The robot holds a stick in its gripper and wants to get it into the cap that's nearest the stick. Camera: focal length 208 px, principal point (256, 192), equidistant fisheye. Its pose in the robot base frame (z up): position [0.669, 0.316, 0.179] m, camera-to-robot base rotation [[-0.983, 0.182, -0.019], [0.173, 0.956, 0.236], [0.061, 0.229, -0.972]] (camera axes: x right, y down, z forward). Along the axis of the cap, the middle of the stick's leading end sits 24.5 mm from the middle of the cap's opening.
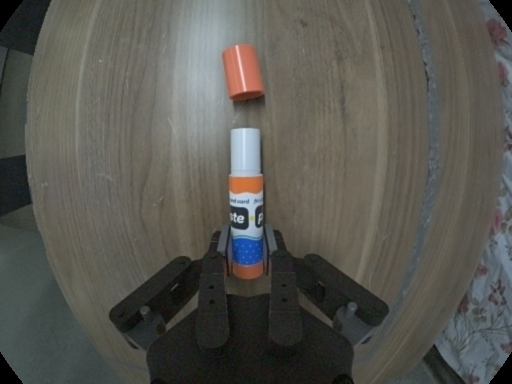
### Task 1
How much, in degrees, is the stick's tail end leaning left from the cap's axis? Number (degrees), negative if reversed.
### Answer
+9
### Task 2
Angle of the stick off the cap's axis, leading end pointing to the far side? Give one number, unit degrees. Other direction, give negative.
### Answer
+4
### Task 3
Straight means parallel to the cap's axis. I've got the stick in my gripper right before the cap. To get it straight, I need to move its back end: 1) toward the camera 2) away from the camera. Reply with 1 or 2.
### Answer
2
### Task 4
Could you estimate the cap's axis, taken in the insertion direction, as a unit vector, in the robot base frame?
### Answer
[0.00, -1.00, 0.00]
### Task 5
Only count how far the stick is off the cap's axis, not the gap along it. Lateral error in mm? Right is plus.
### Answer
-5.3 mm
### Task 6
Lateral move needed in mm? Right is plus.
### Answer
5.3 mm
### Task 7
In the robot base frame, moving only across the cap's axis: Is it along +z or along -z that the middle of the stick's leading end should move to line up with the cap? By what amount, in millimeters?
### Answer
Can't tell exactly from this view: somewhere between 3.0 mm -z and 11.0 mm +z. A closer look or another angle would help.
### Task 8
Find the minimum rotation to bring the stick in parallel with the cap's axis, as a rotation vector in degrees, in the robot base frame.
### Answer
[-4, 0, 10]
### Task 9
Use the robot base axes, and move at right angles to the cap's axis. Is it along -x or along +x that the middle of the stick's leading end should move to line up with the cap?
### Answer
-x
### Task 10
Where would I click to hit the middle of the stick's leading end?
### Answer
(245, 130)
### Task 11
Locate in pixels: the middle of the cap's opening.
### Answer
(246, 95)
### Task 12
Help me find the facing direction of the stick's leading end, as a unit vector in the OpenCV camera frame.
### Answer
[-0.01, -0.99, -0.17]
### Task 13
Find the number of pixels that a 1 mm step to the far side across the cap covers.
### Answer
0.3
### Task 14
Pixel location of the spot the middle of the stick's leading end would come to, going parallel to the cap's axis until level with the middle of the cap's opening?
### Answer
(239, 97)
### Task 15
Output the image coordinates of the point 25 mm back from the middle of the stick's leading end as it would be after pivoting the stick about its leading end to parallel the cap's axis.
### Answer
(251, 164)
